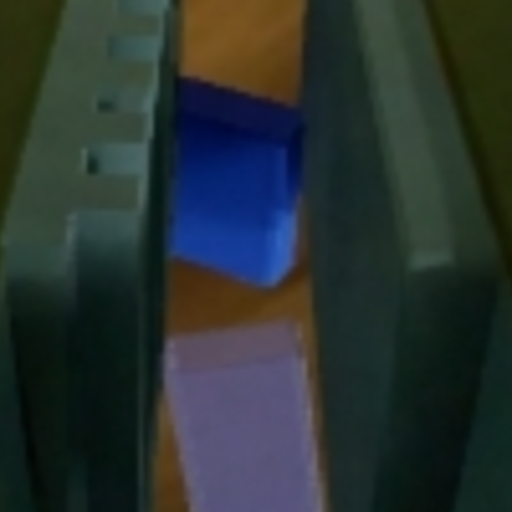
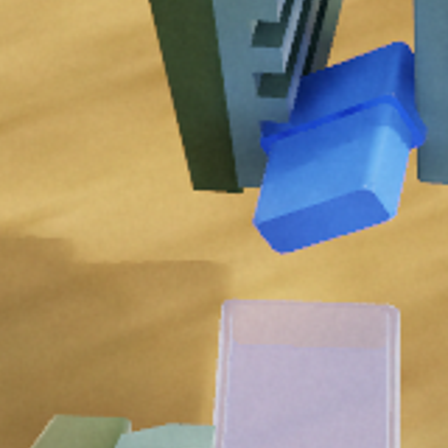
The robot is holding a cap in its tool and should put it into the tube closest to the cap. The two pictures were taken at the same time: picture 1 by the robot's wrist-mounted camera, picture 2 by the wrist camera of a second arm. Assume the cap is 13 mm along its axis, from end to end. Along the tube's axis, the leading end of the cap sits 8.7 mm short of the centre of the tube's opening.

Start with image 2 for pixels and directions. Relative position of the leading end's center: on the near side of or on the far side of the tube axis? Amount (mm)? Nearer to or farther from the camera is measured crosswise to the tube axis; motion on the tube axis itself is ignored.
0.1 mm to the near side
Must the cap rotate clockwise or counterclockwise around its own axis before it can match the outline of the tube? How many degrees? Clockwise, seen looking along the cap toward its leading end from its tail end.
33.3° counterclockwise
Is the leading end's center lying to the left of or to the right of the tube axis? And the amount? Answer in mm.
0.6 mm right
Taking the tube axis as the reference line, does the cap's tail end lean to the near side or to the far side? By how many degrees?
0.1° to the far side
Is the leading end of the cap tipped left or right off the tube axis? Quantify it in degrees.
8.4° left
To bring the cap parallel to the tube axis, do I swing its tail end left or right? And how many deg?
8.4° left
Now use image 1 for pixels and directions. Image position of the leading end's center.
[225, 258]
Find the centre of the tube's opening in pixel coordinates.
[231, 347]
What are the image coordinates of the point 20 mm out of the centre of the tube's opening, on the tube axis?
[197, 126]
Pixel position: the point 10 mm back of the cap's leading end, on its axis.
[229, 140]
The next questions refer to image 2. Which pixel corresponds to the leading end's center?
[322, 222]
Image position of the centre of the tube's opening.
[310, 327]
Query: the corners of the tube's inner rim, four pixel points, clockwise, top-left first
[231, 303], [390, 309], [386, 350], [231, 344]
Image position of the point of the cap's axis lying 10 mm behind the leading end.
[347, 114]
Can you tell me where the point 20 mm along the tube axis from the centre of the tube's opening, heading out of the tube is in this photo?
[317, 98]
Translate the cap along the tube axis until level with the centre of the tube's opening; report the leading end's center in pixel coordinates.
[319, 326]
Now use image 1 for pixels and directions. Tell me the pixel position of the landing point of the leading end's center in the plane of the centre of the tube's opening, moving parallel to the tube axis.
[239, 346]
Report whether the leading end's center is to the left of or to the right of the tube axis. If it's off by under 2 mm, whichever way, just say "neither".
neither
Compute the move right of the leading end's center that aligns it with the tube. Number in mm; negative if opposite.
-0.6
